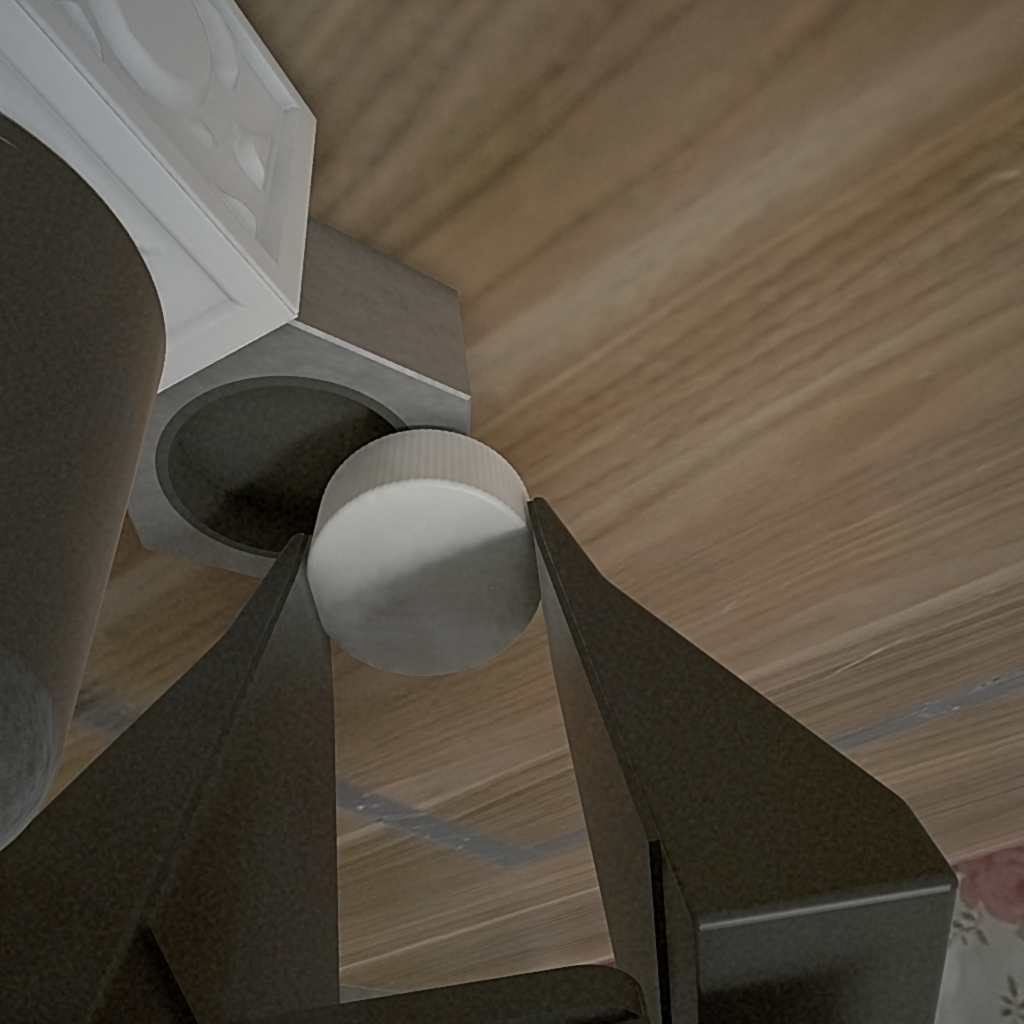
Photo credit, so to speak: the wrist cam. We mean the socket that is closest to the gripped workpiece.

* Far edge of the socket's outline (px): [302, 554]
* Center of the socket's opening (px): [296, 479]
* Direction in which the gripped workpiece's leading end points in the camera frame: [-0.08, -0.49, 0.87]
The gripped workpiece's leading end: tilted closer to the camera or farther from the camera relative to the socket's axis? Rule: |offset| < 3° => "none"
Farther
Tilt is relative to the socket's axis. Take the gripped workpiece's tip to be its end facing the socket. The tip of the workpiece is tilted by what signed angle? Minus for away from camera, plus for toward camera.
-19°
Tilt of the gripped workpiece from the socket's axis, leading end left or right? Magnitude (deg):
Right, 4°
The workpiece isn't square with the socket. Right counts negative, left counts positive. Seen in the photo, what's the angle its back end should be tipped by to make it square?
-4°
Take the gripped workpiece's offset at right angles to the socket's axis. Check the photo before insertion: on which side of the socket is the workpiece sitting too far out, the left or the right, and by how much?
The right, 23 mm
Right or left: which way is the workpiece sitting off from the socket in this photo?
right
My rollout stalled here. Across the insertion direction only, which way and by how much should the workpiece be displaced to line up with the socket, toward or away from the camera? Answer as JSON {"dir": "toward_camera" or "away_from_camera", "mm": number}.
{"dir": "toward_camera", "mm": 3}
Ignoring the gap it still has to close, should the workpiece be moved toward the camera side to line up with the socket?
Yes
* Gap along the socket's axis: 8 mm
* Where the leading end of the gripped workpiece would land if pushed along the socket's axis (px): [425, 492]
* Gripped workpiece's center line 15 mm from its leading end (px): [426, 574]
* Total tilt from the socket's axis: 19°
